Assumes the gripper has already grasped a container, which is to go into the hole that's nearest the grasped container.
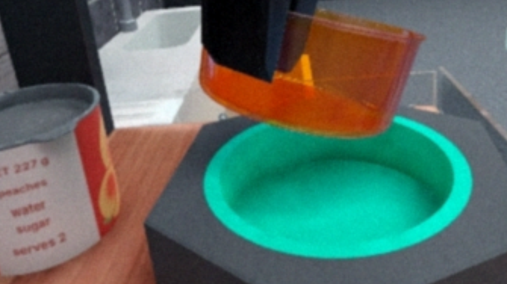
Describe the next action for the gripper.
Swing the container's top 17° left and 10° closer to the camera, pivoting on its bottom. Shift the container 13.4 mm right and 24.2 mm closer to the camera. Then guide it straight in.
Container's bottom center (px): [292, 104]
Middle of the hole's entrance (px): [332, 164]
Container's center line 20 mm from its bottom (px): [303, 57]
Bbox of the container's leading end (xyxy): [200, 77, 385, 141]
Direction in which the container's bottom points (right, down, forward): [-0.21, 0.97, 0.16]
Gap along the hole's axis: 13.8 mm
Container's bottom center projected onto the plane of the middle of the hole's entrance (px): [295, 134]
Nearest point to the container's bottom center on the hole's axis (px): [330, 130]
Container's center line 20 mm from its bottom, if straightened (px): [288, 58]
